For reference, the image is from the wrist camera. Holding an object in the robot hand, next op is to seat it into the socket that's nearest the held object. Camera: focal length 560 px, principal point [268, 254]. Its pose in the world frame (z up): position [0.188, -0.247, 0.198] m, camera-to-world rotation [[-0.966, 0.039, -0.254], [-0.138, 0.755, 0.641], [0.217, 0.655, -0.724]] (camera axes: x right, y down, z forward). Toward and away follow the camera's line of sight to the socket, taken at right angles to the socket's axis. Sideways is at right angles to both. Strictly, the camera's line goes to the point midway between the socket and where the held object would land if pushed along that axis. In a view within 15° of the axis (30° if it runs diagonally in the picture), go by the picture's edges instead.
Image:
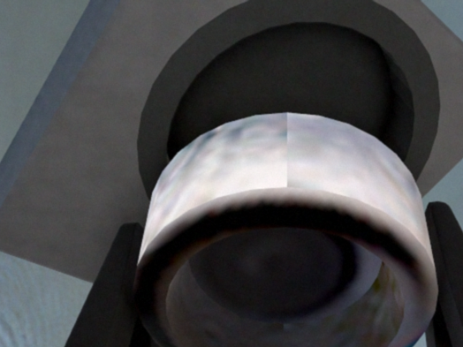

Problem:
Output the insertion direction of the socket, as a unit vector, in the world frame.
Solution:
[0.00, 0.00, -1.00]
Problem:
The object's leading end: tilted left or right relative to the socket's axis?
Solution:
Right
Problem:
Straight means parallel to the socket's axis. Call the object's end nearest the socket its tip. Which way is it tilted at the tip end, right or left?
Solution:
right
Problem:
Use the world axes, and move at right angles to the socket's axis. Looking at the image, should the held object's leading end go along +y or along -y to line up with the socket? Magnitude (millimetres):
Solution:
8 mm -y
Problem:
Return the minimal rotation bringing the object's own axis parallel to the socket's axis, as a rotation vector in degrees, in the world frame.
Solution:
[3, -14, 0]
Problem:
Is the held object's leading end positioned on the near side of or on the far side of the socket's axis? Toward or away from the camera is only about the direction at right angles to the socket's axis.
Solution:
Far side
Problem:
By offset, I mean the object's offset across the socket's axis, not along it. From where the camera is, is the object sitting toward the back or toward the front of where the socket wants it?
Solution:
back
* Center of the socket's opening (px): [294, 151]
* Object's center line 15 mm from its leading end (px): [284, 288]
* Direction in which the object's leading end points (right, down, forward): [0.03, -0.69, 0.73]
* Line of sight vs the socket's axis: 35°
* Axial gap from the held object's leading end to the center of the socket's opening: 20 mm
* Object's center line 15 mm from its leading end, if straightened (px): [304, 286]
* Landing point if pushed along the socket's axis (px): [264, 181]
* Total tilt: 14°
